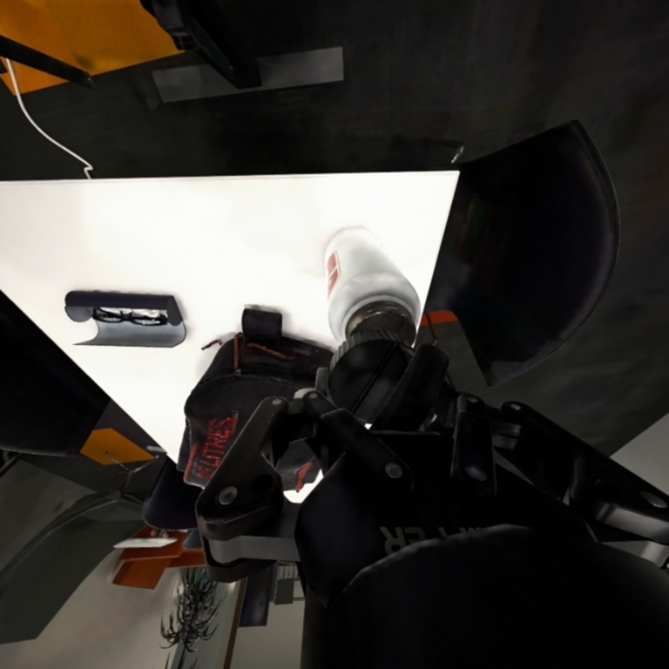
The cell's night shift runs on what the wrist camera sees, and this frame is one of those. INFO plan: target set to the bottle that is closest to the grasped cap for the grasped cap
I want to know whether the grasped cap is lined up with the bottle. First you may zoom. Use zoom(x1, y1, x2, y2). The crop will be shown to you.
zoom(240, 240, 520, 520)
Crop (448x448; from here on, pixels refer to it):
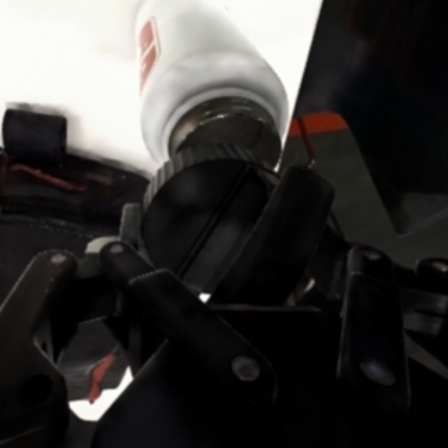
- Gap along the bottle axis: 22.6 mm
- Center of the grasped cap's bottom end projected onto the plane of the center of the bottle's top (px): (204, 176)
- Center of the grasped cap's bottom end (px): (212, 206)
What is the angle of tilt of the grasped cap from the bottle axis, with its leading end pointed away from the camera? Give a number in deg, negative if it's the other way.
17
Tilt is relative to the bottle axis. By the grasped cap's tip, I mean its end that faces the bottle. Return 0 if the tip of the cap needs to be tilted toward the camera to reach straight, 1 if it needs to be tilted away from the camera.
0
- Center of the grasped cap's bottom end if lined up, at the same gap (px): (237, 189)
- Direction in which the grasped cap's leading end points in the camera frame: [0.00, -0.34, 0.94]
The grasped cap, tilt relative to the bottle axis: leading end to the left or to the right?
Left
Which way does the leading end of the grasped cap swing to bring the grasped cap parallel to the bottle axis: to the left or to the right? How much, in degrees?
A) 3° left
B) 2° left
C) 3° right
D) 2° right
C
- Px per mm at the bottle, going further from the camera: 1.4
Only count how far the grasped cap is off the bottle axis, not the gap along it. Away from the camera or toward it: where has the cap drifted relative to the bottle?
Away from it
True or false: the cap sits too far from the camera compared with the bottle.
True
